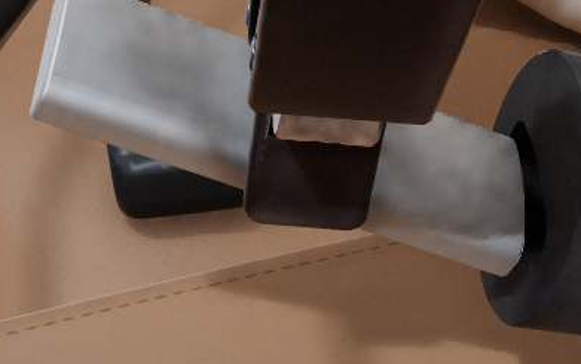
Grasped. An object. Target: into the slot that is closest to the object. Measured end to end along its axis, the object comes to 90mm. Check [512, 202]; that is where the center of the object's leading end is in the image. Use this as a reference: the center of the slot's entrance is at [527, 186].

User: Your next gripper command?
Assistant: Swing the object's rear end 10 degrees down in the image, pivoting on its leading end. Shift the object 3 mm up in the image and 3 mm away from the camera. Then guide it straight in.

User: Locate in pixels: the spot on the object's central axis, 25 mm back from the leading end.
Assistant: [393, 160]

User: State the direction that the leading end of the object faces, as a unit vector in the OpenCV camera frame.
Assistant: [0.90, 0.31, 0.31]

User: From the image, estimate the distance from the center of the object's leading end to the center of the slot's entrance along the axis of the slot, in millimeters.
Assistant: 4

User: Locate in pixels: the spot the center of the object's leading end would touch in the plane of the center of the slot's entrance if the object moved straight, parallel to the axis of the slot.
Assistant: [530, 205]
